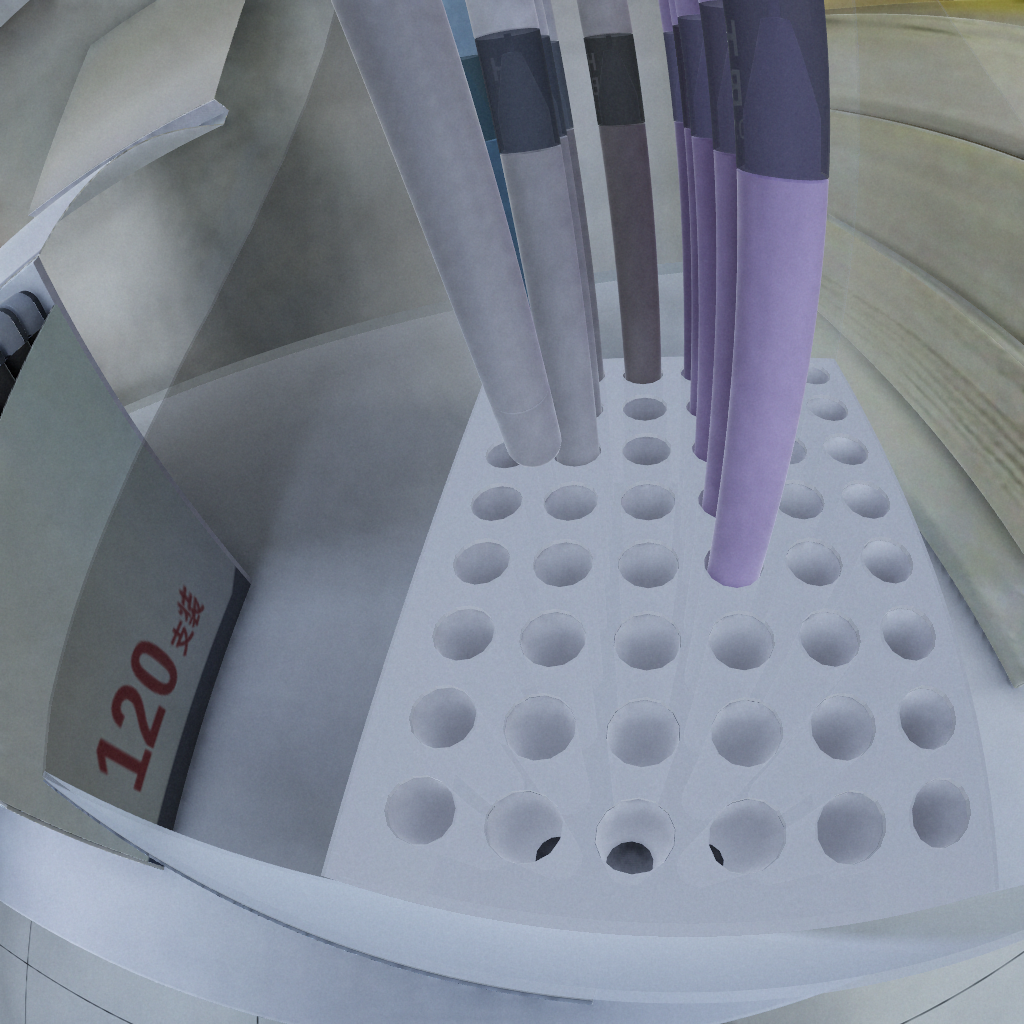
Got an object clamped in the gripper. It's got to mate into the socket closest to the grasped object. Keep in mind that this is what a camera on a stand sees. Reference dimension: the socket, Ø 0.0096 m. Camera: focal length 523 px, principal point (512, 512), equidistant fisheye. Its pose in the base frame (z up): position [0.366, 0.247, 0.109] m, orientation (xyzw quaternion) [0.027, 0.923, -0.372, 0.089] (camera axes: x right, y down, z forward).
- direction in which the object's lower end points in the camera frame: [0.22, 0.51, 0.83]
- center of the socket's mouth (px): (570, 500)
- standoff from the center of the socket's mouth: 1.44 cm
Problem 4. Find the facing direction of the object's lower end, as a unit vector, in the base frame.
[-0.03, -0.22, -0.98]
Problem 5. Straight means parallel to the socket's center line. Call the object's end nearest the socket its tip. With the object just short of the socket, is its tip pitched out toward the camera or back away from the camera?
Back away from the camera
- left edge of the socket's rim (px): (543, 504)
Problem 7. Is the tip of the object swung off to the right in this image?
Yes.
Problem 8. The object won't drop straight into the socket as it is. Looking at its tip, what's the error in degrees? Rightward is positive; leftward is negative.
+3°
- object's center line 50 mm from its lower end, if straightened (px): (461, 111)
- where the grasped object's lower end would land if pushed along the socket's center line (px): (548, 511)
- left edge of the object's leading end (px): (509, 454)
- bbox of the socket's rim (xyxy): [544, 481, 597, 520]
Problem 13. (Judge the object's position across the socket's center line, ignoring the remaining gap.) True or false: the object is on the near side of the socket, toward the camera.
True
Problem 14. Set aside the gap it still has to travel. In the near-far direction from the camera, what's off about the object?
It's too near the camera.
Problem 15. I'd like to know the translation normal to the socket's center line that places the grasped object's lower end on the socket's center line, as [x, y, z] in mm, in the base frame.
[-4.0, -2.1, 0.0]
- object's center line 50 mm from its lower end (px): (434, 132)
